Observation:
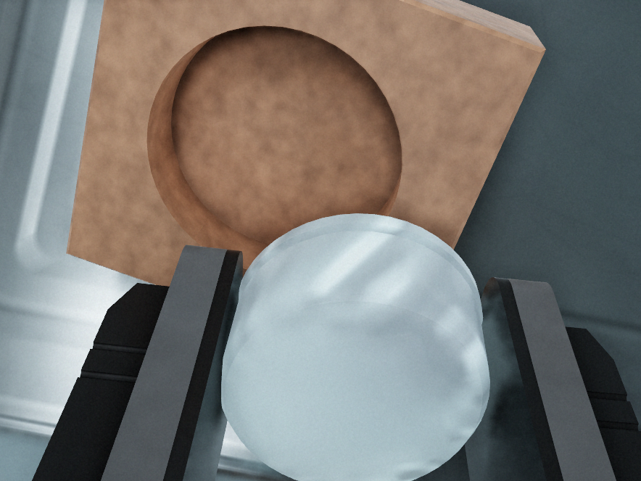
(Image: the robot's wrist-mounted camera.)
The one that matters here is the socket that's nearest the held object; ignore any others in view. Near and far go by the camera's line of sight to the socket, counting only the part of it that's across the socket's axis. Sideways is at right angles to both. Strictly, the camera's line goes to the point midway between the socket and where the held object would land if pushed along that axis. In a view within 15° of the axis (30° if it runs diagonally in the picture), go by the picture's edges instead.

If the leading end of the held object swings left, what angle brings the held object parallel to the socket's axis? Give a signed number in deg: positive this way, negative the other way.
-9
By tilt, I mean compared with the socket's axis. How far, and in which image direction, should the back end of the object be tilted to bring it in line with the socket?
9° to the left
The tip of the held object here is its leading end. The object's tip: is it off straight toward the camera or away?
Toward, by 4°.
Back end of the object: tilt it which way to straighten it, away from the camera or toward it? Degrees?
Toward the camera, 4°
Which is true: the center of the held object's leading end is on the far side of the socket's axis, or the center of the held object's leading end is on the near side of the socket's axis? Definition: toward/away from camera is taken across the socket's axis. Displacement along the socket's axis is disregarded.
far side
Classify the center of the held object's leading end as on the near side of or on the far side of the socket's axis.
far side
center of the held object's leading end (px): (357, 316)
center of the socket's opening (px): (272, 160)
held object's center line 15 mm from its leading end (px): (358, 395)
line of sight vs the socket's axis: 22°
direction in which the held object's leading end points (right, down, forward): [0.02, -0.56, 0.83]
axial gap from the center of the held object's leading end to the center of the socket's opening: 13.9 mm
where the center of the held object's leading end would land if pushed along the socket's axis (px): (367, 269)
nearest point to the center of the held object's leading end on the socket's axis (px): (248, 195)
